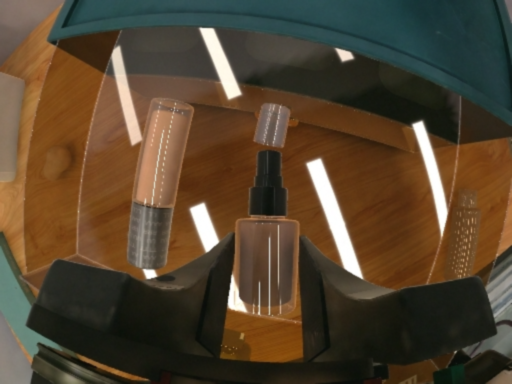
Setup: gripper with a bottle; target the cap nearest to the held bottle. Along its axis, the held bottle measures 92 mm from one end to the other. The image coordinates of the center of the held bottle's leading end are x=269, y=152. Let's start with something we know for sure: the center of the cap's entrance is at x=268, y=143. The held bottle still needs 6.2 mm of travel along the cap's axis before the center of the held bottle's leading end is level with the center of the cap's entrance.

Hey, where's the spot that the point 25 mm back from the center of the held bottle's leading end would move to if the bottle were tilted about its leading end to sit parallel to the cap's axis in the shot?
x=260, y=193

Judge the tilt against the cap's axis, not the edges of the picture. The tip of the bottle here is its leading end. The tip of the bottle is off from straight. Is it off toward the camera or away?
away

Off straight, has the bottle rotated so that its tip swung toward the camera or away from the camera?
Away from the camera

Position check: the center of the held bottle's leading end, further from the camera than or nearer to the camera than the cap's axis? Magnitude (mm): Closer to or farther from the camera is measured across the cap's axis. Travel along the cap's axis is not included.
Unclear from this view: somewhere between 16.0 mm nearer and 4.0 mm further. A closer look or another angle would help.

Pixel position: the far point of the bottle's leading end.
x=268, y=155

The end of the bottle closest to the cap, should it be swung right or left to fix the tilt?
It should be swung right.

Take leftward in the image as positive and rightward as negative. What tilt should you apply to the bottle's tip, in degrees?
-10°

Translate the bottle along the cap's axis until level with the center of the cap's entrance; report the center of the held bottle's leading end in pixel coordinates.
x=271, y=142

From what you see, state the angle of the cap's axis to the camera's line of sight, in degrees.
82

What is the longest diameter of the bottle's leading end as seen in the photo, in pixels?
25

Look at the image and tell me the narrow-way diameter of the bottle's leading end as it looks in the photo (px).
6

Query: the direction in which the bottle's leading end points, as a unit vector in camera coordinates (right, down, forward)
[0.03, -0.99, 0.11]
